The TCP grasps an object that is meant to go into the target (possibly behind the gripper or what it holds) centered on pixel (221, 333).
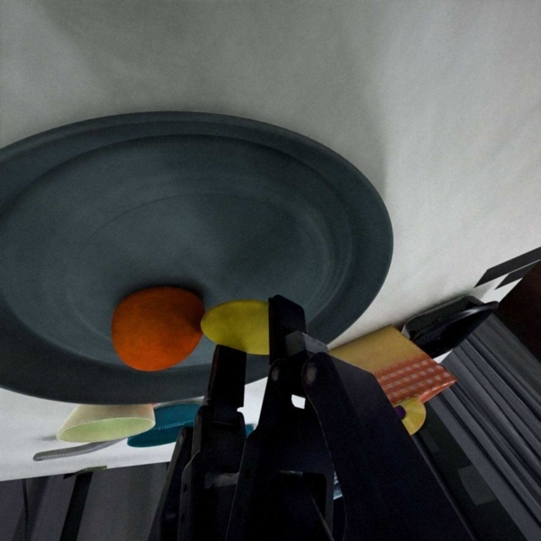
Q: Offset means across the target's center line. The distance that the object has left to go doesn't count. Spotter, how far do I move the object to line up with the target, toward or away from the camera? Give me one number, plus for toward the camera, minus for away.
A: -12 mm

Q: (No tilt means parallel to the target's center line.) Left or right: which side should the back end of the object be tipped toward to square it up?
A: Right

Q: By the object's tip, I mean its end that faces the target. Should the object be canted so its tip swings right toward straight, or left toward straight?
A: Left

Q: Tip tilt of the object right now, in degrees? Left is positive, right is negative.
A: -15°

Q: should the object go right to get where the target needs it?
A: no

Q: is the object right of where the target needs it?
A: yes

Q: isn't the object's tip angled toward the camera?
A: no

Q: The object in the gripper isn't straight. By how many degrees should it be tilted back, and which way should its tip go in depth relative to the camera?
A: 2°, tip toward the camera
